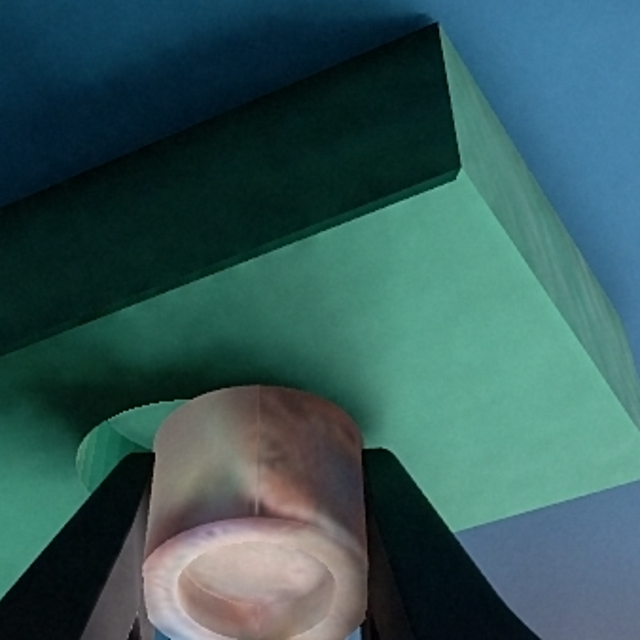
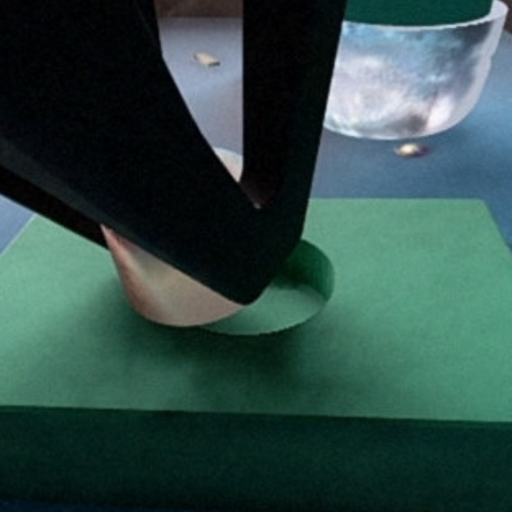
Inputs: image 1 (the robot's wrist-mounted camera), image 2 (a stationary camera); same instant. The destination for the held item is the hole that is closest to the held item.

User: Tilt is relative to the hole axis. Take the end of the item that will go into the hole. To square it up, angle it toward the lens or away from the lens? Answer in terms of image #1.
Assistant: Toward the lens

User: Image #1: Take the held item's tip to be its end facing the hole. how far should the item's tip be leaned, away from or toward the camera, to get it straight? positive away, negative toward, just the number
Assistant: -5°

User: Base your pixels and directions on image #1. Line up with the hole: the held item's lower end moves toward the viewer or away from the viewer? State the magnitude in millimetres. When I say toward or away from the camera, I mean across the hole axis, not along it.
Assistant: away, 6.0 mm

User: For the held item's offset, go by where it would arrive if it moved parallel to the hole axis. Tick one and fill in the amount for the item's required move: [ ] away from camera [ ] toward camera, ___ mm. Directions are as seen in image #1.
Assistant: Away from camera, 6.0 mm

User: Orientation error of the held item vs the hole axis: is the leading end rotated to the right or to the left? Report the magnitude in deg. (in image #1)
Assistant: 0°

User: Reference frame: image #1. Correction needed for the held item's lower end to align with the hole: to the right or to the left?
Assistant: left
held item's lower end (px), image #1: (259, 453)
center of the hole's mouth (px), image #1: (204, 472)
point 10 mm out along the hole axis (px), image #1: (197, 566)
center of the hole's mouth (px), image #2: (249, 275)
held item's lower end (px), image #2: (195, 275)
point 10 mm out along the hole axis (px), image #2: (245, 218)
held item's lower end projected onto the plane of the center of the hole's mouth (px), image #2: (196, 281)
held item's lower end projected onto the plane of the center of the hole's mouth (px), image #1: (259, 443)
